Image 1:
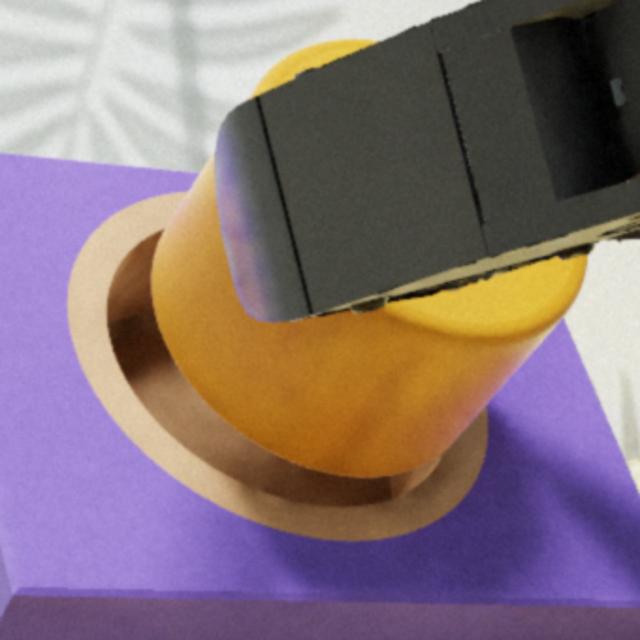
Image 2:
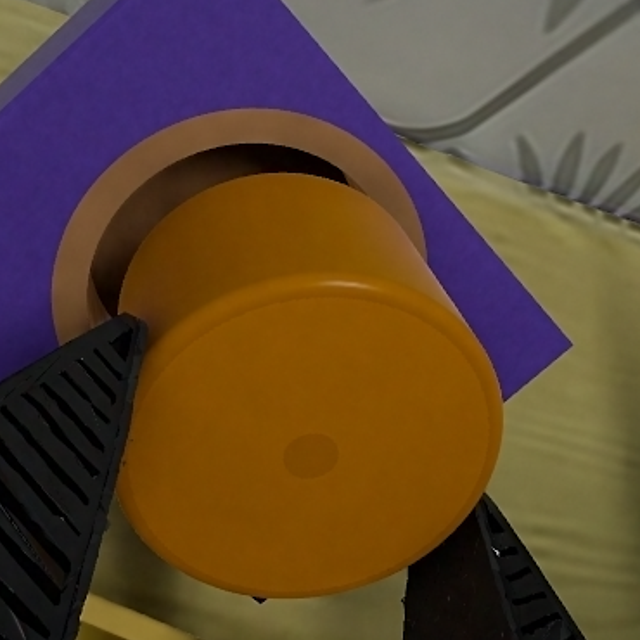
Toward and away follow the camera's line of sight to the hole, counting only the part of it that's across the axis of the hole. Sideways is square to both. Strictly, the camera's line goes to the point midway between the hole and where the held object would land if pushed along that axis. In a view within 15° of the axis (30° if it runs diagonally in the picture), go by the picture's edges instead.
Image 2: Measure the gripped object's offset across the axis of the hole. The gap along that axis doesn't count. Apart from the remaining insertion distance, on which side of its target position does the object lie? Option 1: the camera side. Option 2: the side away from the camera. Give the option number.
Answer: 2
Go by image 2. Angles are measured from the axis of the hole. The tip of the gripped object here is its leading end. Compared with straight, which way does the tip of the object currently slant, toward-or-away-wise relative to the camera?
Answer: Toward the camera
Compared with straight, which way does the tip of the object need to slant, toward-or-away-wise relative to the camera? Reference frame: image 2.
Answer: Away from the camera
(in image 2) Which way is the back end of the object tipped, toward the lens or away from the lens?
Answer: Away from the lens
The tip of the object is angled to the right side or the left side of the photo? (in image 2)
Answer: It is angled to the right side.
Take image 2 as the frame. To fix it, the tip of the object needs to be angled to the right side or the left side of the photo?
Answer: It needs to be angled to the left side.
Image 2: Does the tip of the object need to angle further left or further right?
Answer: Further left
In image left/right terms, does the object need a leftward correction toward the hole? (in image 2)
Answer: Yes
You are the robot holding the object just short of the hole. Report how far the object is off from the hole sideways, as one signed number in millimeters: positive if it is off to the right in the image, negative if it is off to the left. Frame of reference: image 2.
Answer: +3.2 mm
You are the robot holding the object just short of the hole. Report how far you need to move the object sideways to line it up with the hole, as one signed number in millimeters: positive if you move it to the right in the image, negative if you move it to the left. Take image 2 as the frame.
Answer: -3.2 mm
